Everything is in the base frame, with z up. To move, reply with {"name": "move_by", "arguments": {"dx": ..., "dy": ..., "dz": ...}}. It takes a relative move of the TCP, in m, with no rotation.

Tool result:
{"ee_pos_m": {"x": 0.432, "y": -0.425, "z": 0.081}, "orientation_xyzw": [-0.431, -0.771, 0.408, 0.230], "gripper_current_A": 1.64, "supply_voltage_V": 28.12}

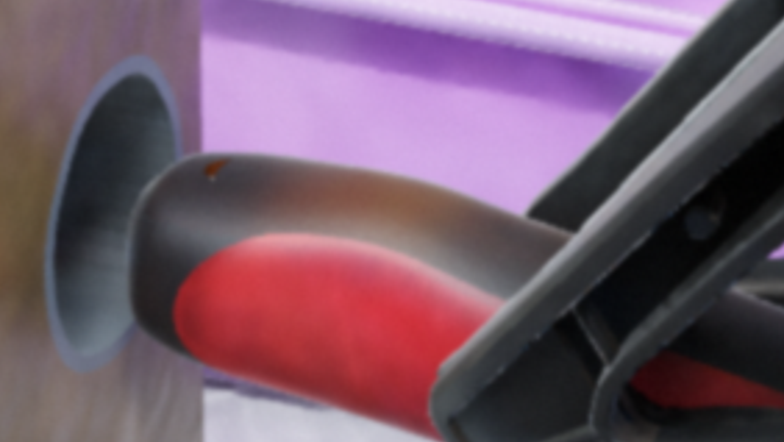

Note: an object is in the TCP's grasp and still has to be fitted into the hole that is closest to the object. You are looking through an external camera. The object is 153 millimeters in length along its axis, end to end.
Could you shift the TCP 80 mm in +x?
{"name": "move_by", "arguments": {"dx": 0.080, "dy": 0.000, "dz": 0.000}}
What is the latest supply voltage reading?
28.12 V
